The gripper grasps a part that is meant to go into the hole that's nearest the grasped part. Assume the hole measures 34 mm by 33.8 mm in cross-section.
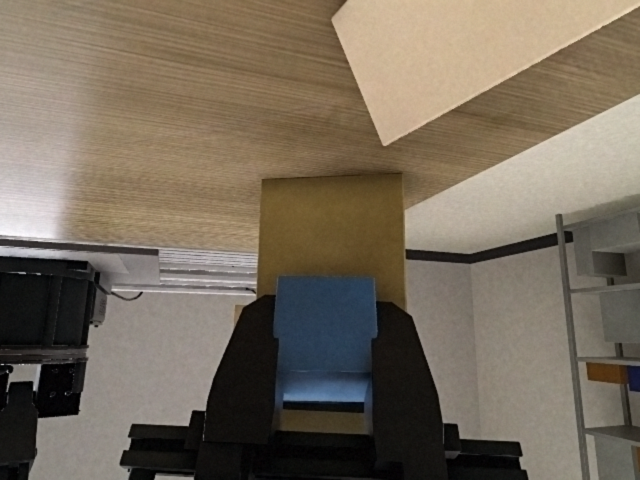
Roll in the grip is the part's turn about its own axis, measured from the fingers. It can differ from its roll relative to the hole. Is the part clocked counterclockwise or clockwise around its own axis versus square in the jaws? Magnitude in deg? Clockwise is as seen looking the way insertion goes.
Counterclockwise, 1 degree
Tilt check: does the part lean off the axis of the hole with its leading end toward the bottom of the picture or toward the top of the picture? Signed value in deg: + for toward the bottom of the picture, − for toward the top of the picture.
23
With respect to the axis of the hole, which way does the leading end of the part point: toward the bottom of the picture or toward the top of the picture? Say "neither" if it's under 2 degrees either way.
Down
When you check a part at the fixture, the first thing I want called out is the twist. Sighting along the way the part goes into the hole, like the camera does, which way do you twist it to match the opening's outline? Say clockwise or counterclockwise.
clockwise
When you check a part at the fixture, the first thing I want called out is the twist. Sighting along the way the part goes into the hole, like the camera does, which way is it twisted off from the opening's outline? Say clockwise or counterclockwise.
counterclockwise
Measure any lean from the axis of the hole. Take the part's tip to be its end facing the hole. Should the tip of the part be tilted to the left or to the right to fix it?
The tip should be tilted to the right.
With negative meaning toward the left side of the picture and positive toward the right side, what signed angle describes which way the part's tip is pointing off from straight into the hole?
-9°
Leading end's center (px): (324, 357)
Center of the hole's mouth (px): (318, 354)
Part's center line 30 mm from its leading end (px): (325, 321)
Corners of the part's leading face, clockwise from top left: (284, 316), (366, 318), (369, 402), (278, 400)
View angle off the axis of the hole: 10 degrees
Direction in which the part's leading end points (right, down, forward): [0.00, 0.57, 0.82]
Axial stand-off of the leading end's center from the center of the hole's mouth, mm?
Can't tell exactly from nearly end-on: probably 3 to 21 mm. A look from the side would help.
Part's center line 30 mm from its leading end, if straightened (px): (306, 363)
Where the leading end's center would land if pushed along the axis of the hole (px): (328, 355)
